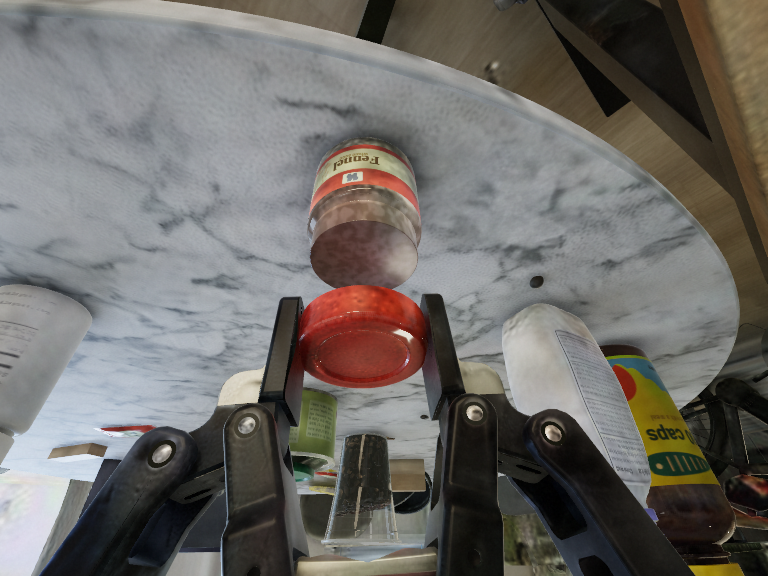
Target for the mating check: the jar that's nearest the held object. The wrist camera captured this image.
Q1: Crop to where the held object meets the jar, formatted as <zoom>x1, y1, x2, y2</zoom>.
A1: <zoom>240, 180, 460, 400</zoom>
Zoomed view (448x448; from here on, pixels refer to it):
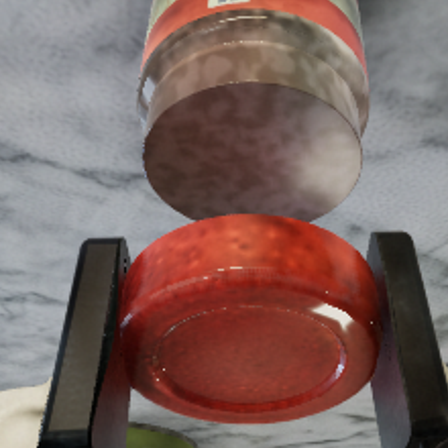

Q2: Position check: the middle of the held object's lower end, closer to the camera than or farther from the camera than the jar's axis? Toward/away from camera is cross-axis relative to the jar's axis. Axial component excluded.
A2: Farther

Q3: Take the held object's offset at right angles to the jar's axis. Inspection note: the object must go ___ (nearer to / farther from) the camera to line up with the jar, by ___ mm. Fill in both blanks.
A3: Nearer to, 11.0 mm

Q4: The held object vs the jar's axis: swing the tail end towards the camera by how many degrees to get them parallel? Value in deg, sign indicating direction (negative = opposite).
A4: -5
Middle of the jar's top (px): (253, 167)
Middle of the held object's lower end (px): (251, 300)
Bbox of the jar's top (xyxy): [141, 82, 362, 232]
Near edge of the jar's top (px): (254, 81)
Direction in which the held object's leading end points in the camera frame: [-0.04, -0.73, 0.69]
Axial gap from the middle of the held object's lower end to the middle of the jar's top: 21.4 mm
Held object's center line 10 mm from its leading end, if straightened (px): (250, 352)
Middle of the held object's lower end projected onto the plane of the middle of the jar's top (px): (252, 205)
